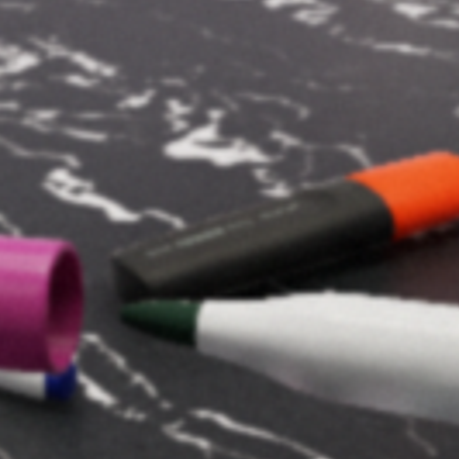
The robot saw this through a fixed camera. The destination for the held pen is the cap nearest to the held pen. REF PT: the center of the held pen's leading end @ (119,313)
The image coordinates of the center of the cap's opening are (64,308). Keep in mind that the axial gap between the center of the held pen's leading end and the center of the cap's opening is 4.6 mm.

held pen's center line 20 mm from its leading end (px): (376,352)
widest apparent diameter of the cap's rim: 115 px
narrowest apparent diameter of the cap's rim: 34 px
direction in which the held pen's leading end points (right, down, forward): [-0.90, -0.07, 0.44]
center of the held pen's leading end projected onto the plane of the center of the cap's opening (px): (65,309)
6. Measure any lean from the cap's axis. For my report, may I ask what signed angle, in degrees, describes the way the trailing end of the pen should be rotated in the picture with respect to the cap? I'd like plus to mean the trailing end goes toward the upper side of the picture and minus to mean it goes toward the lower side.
+3.6°
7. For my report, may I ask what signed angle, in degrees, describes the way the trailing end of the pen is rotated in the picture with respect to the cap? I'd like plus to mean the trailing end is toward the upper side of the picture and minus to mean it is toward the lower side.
-3.6°
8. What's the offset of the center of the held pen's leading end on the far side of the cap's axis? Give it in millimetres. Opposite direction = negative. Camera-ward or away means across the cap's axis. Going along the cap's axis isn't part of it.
0.1
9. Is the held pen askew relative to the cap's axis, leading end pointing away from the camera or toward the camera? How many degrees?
away, 3.3°
